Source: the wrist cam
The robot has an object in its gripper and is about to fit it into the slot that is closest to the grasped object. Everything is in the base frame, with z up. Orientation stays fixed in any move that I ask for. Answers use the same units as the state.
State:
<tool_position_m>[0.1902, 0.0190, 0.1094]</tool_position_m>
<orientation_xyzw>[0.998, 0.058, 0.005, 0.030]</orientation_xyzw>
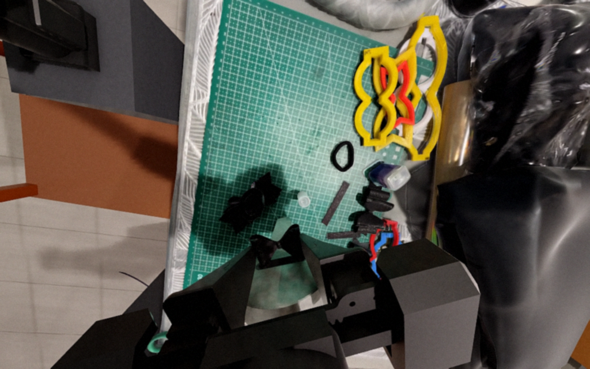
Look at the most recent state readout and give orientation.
[0.998, 0.058, 0.005, 0.030]
